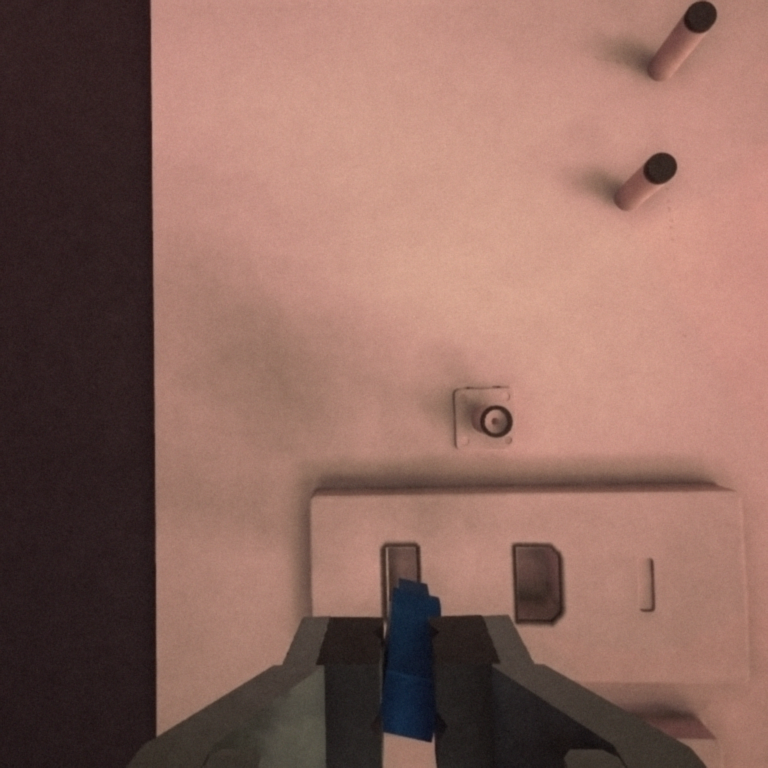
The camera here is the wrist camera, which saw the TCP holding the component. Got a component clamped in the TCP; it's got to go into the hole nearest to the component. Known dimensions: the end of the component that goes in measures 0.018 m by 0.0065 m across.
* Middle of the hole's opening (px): (401, 583)
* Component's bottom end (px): (406, 621)
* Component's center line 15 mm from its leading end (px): (408, 663)
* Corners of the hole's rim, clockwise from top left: (385, 547), (416, 546), (418, 620), (387, 620)
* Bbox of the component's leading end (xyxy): [384, 578, 427, 666]
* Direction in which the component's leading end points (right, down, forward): [0.03, 0.04, 1.00]
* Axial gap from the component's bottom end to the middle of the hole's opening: 26.4 mm
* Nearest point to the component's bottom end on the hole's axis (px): (400, 636)
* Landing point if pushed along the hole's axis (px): (406, 572)
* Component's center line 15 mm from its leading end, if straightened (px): (406, 664)
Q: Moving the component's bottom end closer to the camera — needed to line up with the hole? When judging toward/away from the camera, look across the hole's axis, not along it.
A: No
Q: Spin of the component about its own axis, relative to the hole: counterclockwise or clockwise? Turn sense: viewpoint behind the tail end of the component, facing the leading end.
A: Clockwise
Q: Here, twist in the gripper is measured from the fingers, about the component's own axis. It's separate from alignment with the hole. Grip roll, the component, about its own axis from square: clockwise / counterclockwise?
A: Clockwise
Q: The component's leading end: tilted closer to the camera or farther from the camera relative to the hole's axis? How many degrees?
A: 1° farther
